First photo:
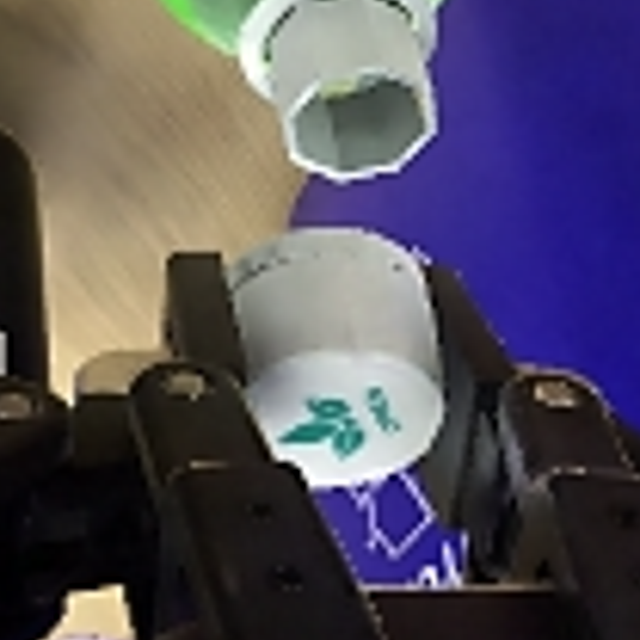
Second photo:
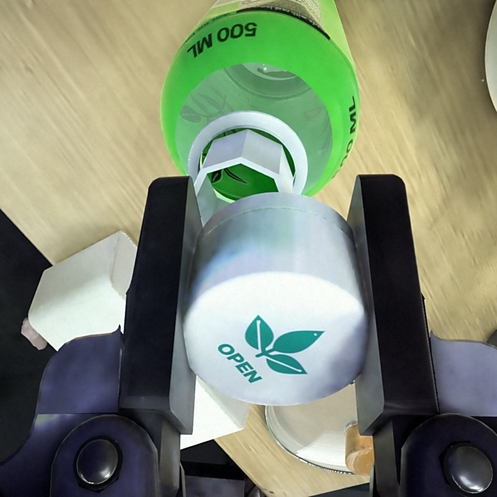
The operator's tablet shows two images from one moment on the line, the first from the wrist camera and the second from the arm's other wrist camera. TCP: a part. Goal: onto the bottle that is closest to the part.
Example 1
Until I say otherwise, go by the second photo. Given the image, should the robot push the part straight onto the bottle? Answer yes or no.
No. Tilt the part's tail end 4° to the left and 4° nearer to the camera, pivoting on its leading end. Shift the part 0.0091 m to the left and 0.0065 m further from the camera. Then slide it straight on.
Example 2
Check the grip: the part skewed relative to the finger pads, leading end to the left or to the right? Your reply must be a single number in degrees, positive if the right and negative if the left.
0
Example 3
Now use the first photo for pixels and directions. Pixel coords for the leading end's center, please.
(317,302)
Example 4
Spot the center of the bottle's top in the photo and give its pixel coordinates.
(360,125)
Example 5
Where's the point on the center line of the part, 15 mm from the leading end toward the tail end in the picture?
(329,390)
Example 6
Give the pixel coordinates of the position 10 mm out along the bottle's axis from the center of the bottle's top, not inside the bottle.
(371,174)
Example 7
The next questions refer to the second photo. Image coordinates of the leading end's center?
(275,260)
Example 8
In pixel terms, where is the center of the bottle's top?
(239,205)
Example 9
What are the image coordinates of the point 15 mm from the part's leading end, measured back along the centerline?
(276,321)
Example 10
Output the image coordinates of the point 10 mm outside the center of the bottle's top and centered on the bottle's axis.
(234,227)
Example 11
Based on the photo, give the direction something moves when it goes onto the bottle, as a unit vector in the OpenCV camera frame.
[0.09, -0.55, 0.83]
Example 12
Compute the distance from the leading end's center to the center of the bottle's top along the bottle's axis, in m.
0.0295
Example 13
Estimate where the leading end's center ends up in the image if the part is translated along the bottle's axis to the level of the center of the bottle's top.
(282,186)
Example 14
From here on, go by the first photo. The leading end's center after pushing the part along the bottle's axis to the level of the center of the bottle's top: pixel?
(289,147)
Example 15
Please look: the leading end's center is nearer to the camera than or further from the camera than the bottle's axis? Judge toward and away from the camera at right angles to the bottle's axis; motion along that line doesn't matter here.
Further
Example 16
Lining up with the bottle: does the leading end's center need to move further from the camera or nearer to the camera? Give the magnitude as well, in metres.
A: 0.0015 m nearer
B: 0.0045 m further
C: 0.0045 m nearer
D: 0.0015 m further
A
